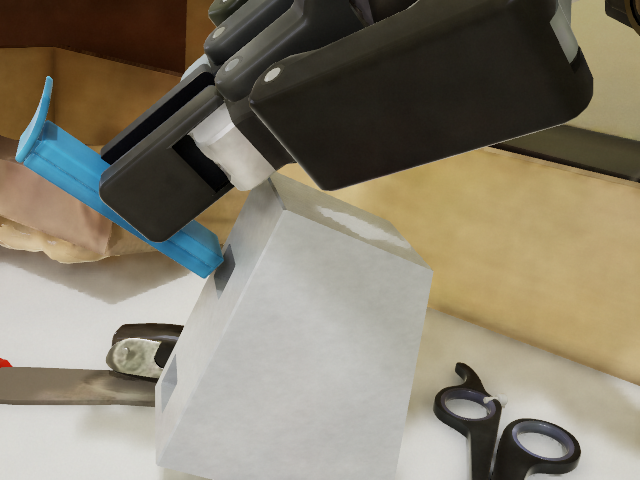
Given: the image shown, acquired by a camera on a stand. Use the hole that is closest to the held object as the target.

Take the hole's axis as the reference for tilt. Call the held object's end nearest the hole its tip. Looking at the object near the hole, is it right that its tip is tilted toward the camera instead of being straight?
No

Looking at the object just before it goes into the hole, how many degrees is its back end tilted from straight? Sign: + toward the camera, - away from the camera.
+14.1°

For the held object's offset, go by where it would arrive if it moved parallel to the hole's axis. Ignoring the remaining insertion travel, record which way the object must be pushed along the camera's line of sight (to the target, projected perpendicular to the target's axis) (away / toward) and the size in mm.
Toward, 6.7 mm

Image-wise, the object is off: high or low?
High

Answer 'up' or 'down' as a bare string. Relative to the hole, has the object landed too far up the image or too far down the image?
up

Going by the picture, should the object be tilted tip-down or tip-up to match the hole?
tip-up

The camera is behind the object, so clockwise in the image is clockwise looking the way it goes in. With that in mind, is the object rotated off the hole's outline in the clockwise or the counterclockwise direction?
It's rotated off in the clockwise direction.

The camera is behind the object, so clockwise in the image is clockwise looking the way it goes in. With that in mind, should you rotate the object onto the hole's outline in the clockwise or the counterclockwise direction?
Rotate it in the counterclockwise direction.
